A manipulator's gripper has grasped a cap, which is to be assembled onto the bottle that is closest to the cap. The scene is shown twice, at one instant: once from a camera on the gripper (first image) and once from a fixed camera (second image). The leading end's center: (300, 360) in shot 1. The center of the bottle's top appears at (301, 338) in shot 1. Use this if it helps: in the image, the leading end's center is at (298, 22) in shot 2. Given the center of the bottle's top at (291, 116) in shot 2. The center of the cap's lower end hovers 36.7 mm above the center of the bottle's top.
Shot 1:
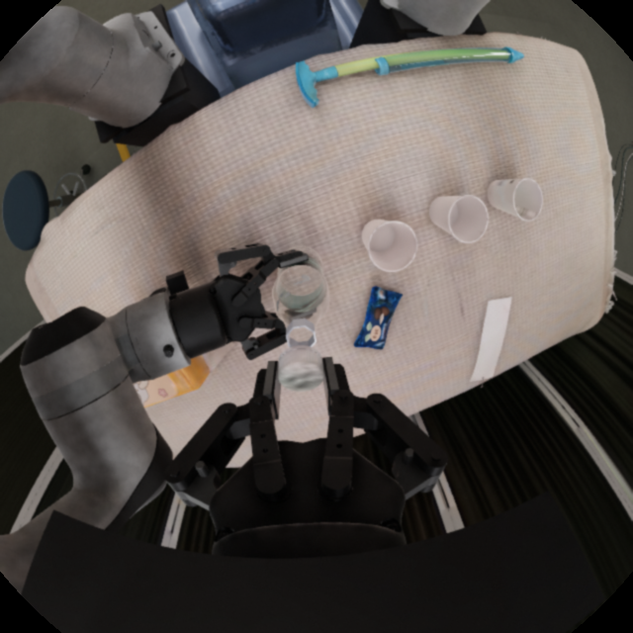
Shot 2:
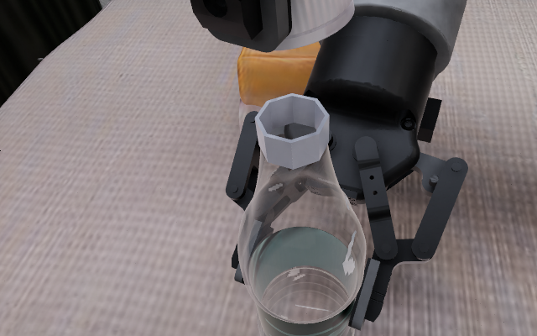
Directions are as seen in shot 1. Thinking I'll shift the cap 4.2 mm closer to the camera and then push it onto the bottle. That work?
Not yet. That move goes the wrong way. Tilt the cap's rear end 12 degrees closer to the camera, pivoting on its leading end. Shift the cap 4.2 mm farther from the camera. Then slide it straight on.
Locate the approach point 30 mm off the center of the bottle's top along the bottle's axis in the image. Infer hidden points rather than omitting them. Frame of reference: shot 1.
(301, 359)
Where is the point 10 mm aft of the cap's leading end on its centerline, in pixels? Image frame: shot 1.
(300, 371)
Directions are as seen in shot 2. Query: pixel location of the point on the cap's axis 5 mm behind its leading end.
(294, 4)
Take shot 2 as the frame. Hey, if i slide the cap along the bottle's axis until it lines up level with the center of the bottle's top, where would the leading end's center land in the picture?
(302, 119)
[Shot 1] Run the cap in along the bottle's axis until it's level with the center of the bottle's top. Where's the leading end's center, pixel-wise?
(300, 334)
